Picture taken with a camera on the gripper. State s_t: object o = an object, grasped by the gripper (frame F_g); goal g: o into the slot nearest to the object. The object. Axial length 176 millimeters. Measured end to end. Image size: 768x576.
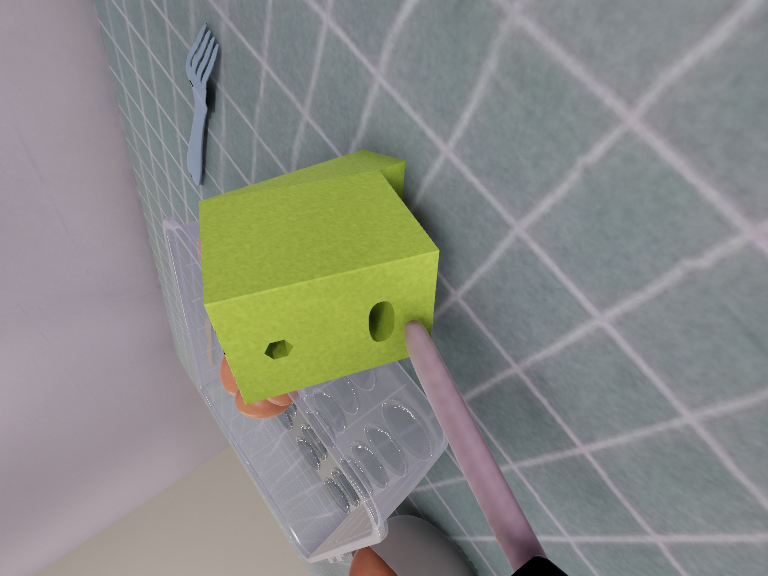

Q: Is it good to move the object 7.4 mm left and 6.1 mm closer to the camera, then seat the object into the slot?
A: Not yet. Tilt the object's tail end 4° farther from the camera, pivoting on its leading end. Then make that move, and push it straight in.
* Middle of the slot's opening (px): [381, 322]
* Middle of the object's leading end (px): [409, 326]
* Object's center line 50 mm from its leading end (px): [479, 464]
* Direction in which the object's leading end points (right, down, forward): [-0.29, -0.60, 0.75]
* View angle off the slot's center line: 49°
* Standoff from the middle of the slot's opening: 2.0 mm
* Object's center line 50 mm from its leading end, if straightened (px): [485, 466]
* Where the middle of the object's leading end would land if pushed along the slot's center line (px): [407, 322]
